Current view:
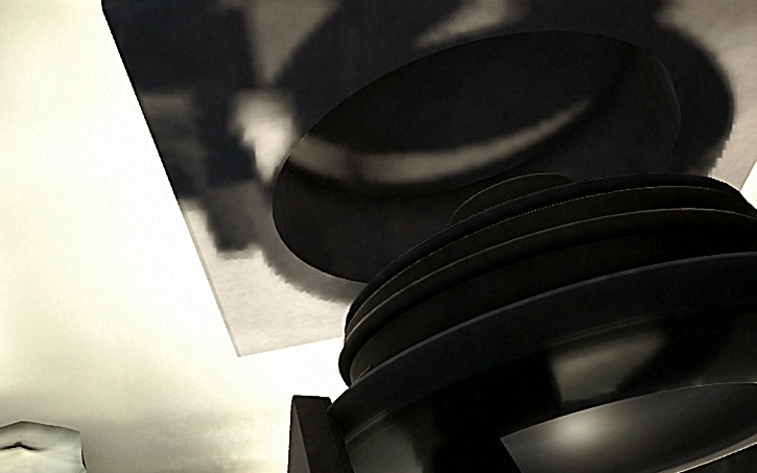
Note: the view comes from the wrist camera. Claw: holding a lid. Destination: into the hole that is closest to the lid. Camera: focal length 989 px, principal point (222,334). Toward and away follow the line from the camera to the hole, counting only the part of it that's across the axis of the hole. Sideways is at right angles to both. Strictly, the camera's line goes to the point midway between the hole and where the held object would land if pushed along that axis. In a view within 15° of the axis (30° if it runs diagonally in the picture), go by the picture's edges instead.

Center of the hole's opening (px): (473,180)
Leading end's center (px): (512,209)
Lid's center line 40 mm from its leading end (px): (581,410)
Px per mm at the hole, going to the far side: 2.8
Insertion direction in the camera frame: [-0.13, -0.88, 0.46]
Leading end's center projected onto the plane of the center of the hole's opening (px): (499,168)
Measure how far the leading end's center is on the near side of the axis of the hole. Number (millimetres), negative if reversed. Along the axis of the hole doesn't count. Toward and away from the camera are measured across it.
1
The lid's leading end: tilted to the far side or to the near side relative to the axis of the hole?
Near side
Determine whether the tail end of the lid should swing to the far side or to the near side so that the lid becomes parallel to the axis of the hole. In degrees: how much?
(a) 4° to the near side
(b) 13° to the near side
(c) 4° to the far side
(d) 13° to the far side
a
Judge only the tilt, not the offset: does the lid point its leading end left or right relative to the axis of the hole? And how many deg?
Left, 1°
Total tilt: 4°
